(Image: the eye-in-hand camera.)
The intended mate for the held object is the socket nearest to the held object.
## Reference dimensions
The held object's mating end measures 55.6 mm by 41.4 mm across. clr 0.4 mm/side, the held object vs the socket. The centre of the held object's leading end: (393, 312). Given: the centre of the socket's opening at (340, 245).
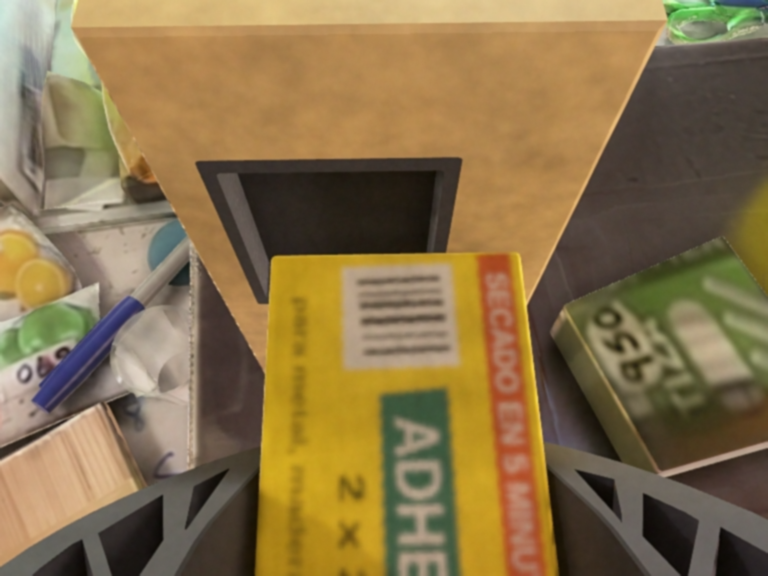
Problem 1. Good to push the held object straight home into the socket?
No. Shift the held object 11.5 mm left and 5.3 mm away from the camera. Then slide it straight in.

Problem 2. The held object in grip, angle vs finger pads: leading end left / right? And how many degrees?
left, 1°

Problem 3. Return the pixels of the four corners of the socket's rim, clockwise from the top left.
(215, 173), (444, 170), (427, 296), (266, 298)

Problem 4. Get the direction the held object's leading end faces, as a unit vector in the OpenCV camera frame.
[-0.04, -0.91, 0.41]

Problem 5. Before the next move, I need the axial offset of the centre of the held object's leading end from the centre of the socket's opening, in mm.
18.4 mm

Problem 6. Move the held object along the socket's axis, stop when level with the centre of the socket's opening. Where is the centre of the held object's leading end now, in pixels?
(392, 233)
